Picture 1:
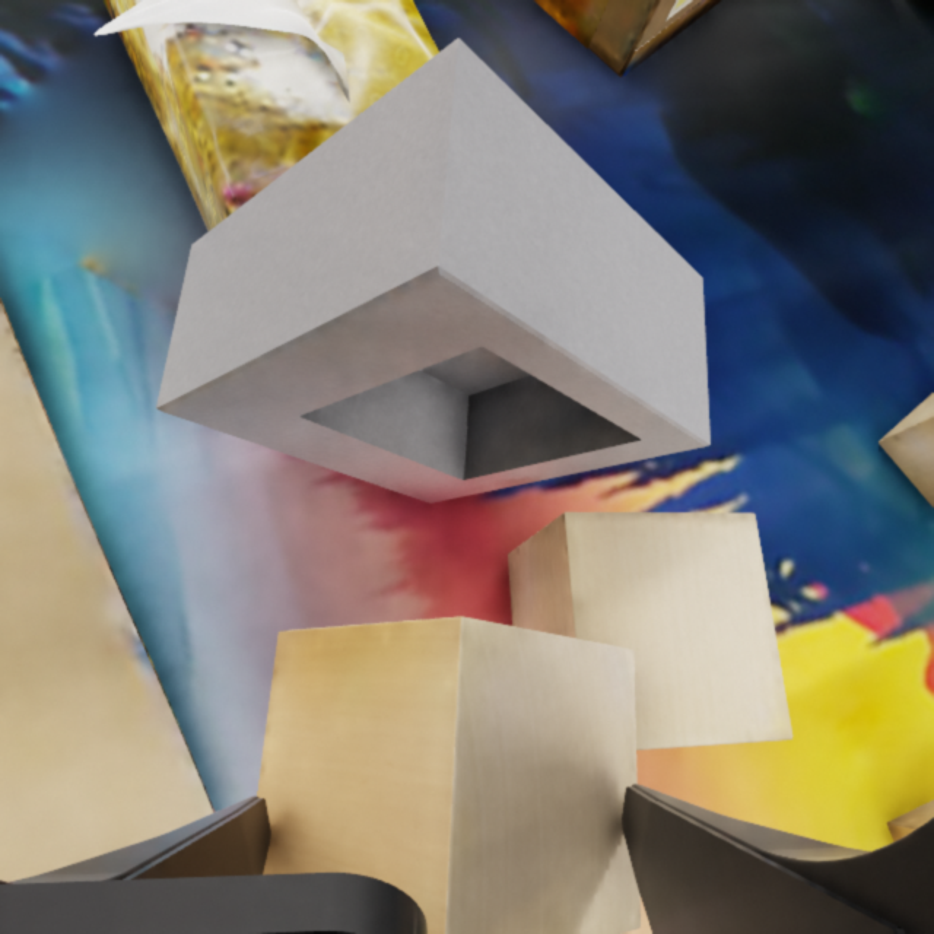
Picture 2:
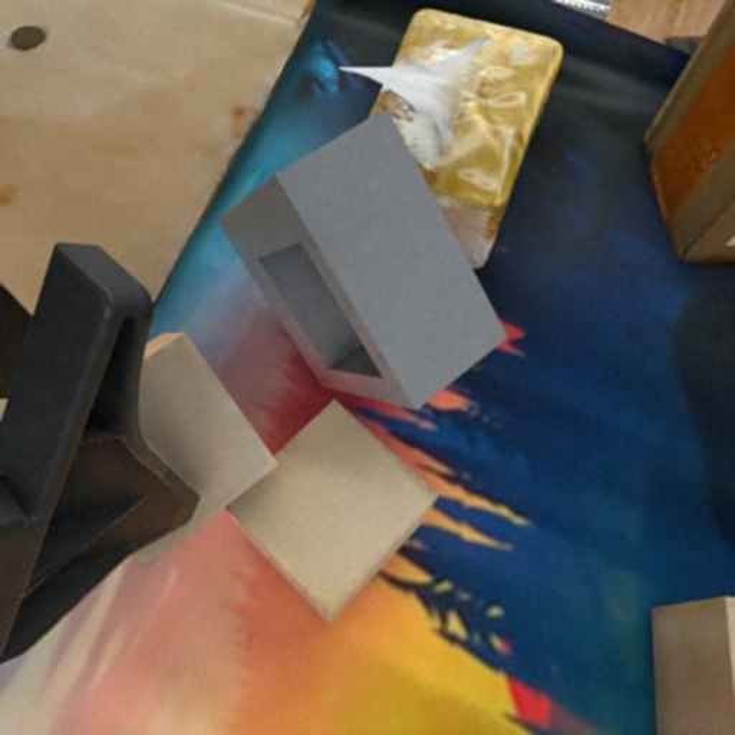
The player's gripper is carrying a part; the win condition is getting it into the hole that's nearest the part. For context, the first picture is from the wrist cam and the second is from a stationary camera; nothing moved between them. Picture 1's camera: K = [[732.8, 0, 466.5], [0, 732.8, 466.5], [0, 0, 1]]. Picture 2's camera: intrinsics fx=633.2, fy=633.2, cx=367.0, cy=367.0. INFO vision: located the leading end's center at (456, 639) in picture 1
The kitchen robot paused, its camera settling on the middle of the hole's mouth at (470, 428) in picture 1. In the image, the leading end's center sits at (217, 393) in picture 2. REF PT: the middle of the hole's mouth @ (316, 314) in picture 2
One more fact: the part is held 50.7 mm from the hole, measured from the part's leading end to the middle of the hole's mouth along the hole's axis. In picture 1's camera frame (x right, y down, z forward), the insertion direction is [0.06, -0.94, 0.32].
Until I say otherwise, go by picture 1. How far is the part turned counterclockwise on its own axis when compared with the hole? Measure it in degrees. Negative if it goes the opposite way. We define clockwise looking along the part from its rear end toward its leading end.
0

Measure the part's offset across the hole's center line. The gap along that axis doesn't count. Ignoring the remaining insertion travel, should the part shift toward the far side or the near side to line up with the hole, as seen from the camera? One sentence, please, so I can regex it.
It should shift toward the near side.
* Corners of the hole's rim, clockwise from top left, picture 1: (298, 416), (482, 346), (642, 440), (463, 480)
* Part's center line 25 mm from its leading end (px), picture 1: (450, 755)
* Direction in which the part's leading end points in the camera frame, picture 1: [0.05, -0.94, 0.33]
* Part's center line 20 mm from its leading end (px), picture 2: (173, 424)
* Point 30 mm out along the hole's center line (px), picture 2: (256, 355)
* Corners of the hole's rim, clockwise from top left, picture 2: (257, 258), (301, 241), (384, 379), (327, 368)
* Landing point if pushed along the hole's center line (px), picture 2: (318, 323)
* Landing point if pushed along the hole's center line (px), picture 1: (469, 437)

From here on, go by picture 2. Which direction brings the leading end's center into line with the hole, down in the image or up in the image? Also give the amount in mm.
4 mm up
